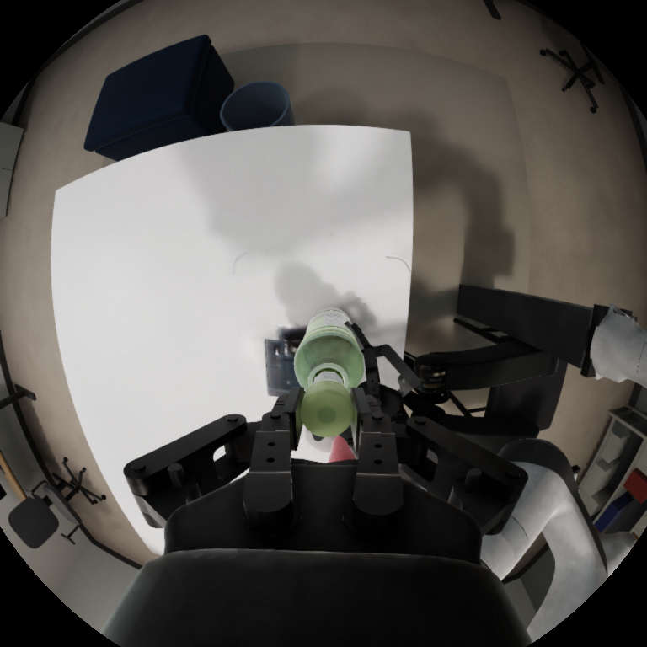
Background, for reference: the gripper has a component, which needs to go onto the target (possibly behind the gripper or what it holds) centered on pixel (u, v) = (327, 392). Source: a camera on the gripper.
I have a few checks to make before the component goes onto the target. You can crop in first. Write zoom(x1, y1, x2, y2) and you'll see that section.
zoom(250, 330, 380, 460)
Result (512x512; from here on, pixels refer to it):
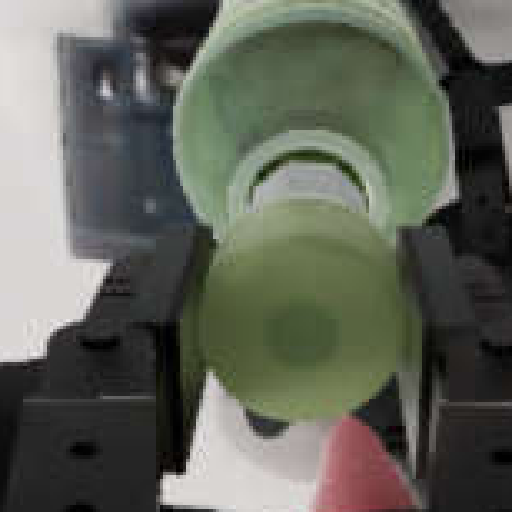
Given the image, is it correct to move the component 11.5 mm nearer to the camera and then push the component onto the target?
Not yet. That move goes the wrong way. Tilt the component's back end 8° further from the camera, pivoting on its leading end. Move the component 11.5 mm further from the camera. Then guide it straight on.
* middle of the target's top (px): [306, 245]
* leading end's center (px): [303, 287]
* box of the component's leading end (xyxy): [208, 197, 399, 372]
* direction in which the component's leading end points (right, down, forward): [0.03, -0.07, 1.00]
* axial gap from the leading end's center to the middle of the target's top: 36.8 mm
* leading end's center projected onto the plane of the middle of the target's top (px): [308, 190]
